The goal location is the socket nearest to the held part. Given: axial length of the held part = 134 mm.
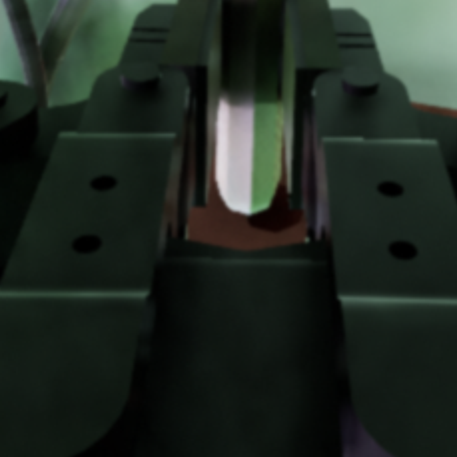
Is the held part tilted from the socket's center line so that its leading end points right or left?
Left

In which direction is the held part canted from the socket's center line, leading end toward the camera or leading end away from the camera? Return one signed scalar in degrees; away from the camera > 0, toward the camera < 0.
-2.0

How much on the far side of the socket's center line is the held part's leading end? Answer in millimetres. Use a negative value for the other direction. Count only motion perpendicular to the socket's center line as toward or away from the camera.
-9
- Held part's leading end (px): (247, 194)
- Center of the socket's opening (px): (272, 206)
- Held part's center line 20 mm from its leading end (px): (249, 104)

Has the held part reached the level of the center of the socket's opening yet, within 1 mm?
No
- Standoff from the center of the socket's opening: 11 mm
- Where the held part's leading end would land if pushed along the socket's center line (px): (248, 239)
